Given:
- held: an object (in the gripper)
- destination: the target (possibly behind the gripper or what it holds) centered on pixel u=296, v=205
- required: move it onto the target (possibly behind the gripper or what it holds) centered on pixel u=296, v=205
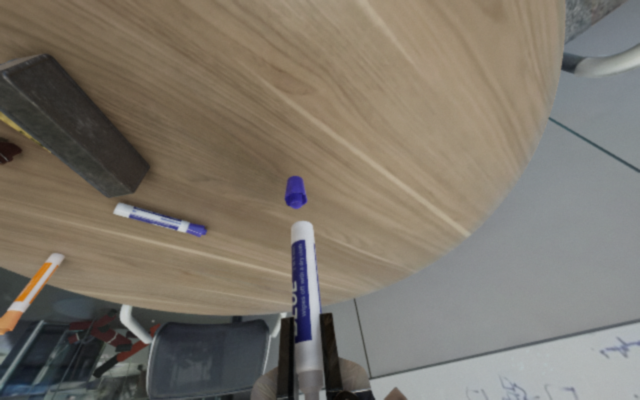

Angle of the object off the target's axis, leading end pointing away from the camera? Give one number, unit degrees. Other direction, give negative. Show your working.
If it were straight, the object would be seen about 53° from end-on
It's seen about 52° from end-on
Its back end leans 53 - 52 = 1° closer to the camera, so its leading end points farther from the camera
Answer: +1

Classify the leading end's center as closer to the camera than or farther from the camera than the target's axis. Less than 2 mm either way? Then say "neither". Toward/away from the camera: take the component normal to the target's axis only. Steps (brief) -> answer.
Leading end at [302, 227], target at [296, 205]
Gap along the axis ≈ 18.6 mm
Pushed straight on, it lands at [300, 209]
Its miss has a component of 4.9 px farther from the camera
Scale that way ≈ 0.79 px/mm
Offset = 4.9 / 0.79 = 6.2 mm
Answer: farther

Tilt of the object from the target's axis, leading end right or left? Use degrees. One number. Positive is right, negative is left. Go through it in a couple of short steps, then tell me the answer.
Leading end at [302, 227]
50 mm back along its center line: [305, 289]
If it were straight, that would be at [306, 290]
The difference has a component of 0.7 px left
At about 1.57 px/mm, that's 0.7 / 1.57 = 0.4 mm
Its back end leans asin(0.4 / 50) = 0° that way
Answer: 0
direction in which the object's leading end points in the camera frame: [-0.10, -0.71, 0.70]
